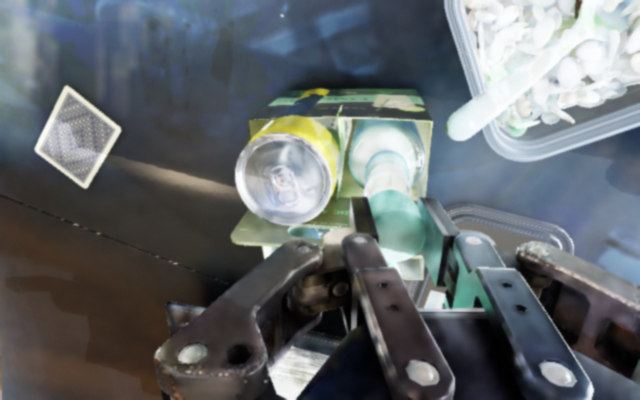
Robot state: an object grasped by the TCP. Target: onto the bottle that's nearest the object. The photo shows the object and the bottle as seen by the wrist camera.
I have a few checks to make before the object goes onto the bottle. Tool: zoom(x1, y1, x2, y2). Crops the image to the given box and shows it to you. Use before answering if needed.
zoom(340, 150, 440, 250)
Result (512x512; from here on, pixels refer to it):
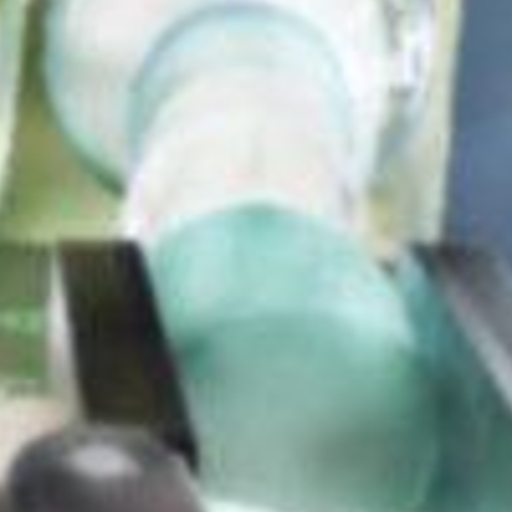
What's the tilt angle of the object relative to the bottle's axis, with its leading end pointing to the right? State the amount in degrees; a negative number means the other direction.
-8
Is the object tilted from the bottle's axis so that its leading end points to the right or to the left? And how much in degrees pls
8° left
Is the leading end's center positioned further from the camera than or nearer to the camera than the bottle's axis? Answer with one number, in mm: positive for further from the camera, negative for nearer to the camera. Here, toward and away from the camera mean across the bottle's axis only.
-0.3
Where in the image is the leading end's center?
(247, 330)
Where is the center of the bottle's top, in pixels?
(246, 282)
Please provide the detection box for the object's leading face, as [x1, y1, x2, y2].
[109, 203, 387, 451]
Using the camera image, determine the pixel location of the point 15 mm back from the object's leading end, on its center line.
(277, 412)
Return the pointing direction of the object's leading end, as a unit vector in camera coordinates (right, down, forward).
[0.00, -0.42, 0.91]
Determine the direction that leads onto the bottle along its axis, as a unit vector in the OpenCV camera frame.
[0.14, -0.42, 0.90]
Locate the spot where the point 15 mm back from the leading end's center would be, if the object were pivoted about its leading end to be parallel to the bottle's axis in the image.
(251, 412)
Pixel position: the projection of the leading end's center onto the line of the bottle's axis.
(248, 333)
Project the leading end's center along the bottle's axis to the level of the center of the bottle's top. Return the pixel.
(246, 280)
